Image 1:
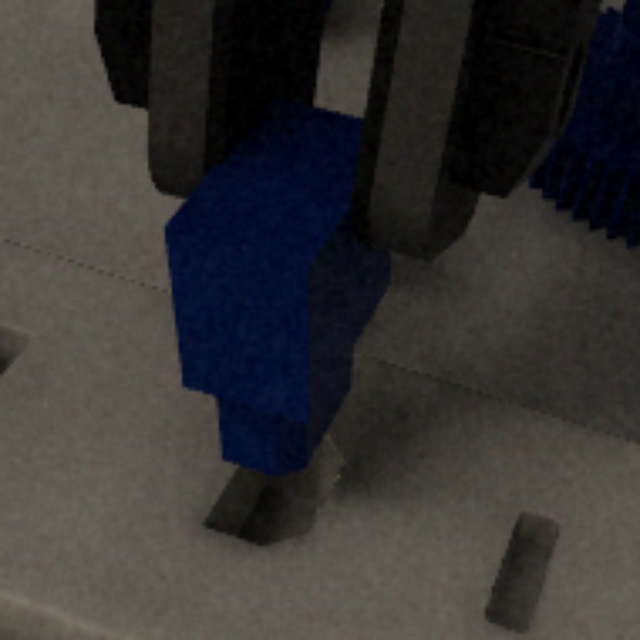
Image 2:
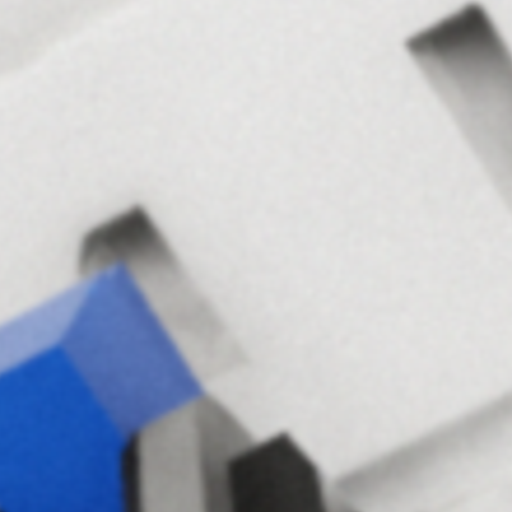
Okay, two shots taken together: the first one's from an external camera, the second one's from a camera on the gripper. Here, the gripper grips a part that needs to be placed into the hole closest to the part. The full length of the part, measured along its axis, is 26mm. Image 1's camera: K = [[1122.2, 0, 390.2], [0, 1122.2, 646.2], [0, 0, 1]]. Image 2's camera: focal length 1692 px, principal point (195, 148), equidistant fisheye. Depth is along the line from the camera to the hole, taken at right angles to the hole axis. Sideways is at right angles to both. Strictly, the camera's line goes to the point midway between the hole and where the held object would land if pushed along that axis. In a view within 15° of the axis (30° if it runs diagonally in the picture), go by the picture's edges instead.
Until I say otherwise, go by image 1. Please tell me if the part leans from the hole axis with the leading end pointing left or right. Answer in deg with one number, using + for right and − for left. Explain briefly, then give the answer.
Leading end at (292, 415)
20 mm back along its center line: (289, 241)
If it were straight, that would be at (308, 238)
The difference has a component of 18.1 px left
At about 11.76 px/mm, that's 18.1 / 11.76 = 1.5 mm
Its tail end leans asin(1.5 / 20) = 4° that way, so its leading end points right
So: 4
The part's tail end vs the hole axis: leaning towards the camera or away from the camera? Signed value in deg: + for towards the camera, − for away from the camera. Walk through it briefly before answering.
If it were straight, the part would be seen about 48° from end-on
It's seen about 47° from end-on
Its tail end leans 48 - 47 = 1° towards the camera, so its leading end points away from the camera
So: 1
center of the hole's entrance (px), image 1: (281, 480)
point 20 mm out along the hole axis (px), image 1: (295, 325)
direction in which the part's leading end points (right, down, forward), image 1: [-0.06, 0.58, 0.82]
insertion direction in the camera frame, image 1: [-0.14, 0.60, 0.79]
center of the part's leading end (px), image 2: (133, 357)
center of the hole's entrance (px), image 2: (152, 308)
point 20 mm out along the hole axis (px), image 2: (105, 412)
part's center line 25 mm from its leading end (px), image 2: (73, 484)
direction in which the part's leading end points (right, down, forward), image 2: [0.15, -0.27, 0.95]
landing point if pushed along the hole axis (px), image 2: (153, 315)
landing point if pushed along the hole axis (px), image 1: (286, 478)
